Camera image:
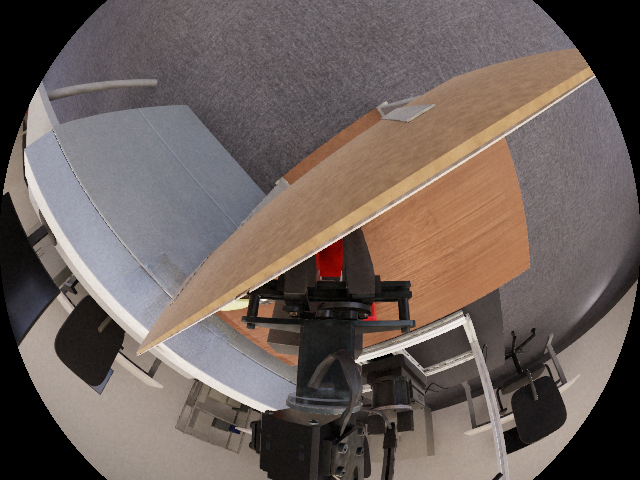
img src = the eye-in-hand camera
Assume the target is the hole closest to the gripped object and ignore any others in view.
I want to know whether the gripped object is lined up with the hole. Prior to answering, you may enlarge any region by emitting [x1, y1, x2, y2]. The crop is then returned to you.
[290, 230, 390, 330]
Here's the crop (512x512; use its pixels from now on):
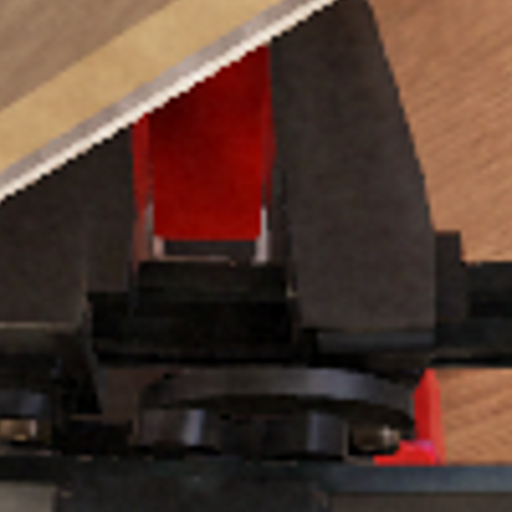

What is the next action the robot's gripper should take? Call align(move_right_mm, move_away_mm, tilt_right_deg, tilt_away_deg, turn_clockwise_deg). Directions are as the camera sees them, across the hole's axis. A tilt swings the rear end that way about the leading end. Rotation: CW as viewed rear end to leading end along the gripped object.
align(-0.1, 4.2, 0, -3, 3)

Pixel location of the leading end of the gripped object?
(207, 219)

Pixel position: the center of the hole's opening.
(207, 233)

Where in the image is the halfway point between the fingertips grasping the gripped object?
(206, 10)

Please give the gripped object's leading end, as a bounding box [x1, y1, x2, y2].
[153, 197, 260, 241]

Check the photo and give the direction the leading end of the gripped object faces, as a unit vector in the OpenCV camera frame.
[0.05, 0.70, 0.71]

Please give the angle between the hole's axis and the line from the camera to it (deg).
32

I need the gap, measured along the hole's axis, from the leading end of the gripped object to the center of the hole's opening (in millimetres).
11.0

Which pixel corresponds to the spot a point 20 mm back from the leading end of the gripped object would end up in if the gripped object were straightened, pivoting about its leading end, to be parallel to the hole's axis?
(207, 144)

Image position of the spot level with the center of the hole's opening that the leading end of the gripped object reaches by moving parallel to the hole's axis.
(207, 255)
